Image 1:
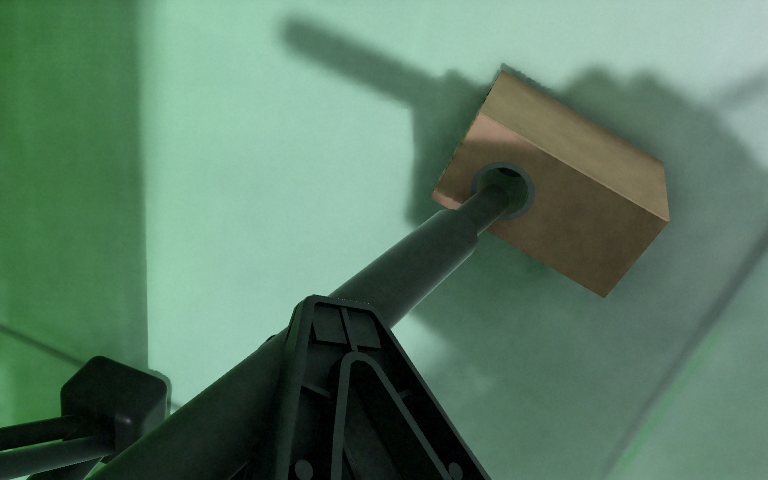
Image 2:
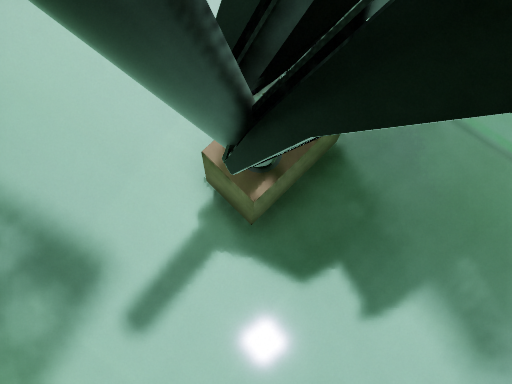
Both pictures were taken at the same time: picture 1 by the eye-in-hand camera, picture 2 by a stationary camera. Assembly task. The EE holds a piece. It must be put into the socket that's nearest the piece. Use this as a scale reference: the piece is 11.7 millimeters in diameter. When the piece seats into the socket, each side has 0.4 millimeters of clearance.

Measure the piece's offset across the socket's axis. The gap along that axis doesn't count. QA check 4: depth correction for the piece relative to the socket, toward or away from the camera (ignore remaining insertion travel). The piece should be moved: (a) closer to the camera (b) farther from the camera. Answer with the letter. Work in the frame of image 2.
b

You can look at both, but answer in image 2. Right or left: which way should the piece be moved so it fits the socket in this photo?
left

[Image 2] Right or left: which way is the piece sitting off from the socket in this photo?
right

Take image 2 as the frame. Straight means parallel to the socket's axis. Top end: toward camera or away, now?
toward

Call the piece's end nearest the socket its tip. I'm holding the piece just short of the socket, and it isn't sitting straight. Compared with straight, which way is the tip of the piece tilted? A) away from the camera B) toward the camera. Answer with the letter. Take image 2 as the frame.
A

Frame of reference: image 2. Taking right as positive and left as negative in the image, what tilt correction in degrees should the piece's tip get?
-5°

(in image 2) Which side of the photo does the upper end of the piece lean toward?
The left.
